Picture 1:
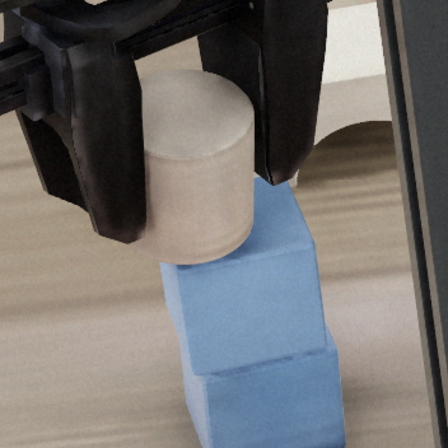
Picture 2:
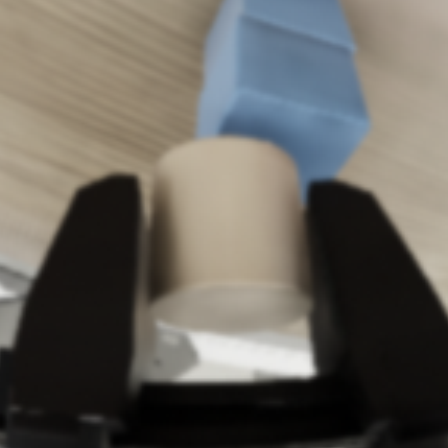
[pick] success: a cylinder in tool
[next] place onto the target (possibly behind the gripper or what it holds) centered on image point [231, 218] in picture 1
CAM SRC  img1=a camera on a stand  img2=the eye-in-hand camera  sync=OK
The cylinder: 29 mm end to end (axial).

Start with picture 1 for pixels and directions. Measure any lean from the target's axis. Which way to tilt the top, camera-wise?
Away from the camera.
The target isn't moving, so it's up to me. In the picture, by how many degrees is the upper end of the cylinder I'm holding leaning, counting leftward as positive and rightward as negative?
-5°
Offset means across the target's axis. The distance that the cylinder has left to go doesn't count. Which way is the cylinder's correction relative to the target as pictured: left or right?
Right
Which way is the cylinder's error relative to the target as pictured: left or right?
Left
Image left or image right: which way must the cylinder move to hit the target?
Image right
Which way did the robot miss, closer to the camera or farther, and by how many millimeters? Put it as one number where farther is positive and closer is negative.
-5.5 mm
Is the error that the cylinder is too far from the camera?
No
